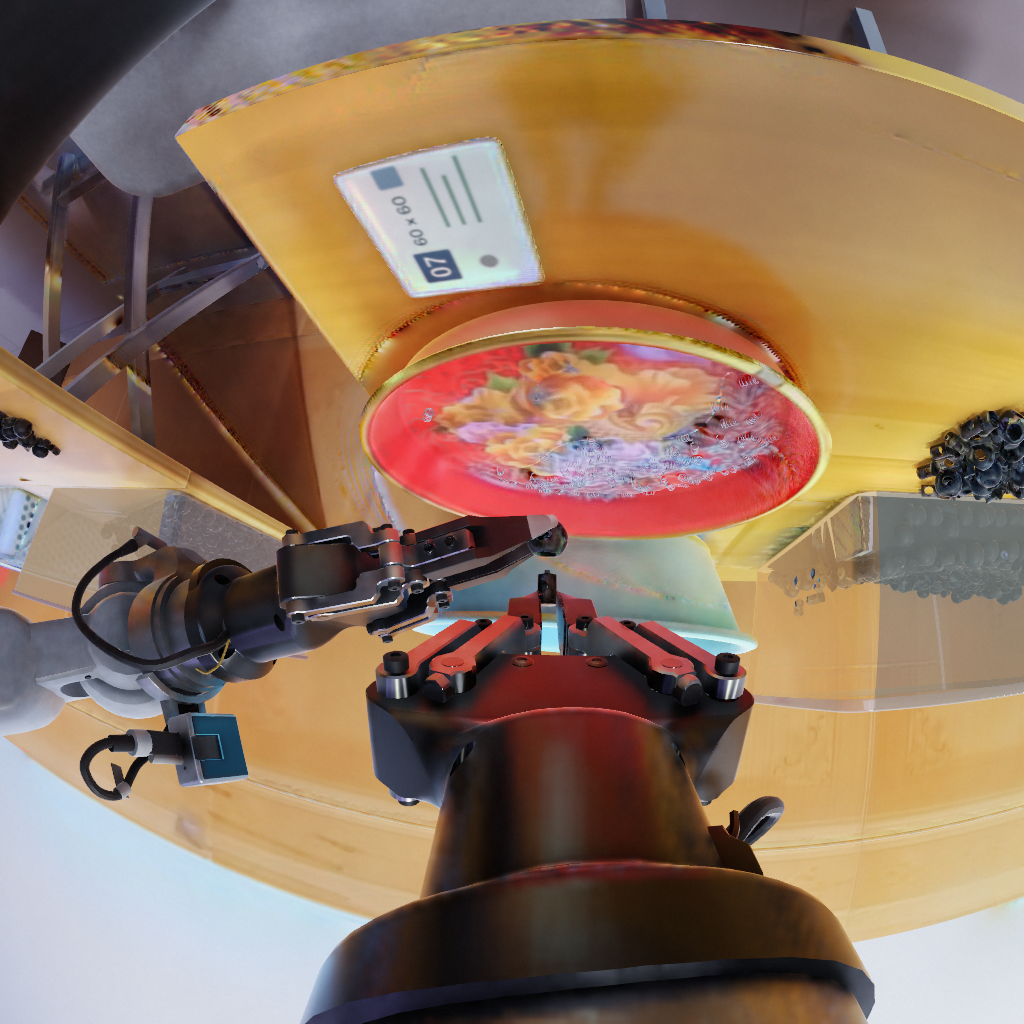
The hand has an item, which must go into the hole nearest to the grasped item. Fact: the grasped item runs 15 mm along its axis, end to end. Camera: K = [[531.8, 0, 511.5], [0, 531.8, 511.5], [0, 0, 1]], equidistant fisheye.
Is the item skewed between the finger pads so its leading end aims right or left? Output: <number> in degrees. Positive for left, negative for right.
0

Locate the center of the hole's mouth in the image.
[546, 554]

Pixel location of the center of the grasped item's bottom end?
[547, 570]

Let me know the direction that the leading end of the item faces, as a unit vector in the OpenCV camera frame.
[0.02, -0.95, 0.31]

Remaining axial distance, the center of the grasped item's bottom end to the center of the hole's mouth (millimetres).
6.3 mm

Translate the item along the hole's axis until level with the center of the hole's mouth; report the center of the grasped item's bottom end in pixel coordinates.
[548, 556]

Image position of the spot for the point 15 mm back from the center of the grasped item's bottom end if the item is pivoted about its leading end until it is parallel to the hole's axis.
[544, 604]
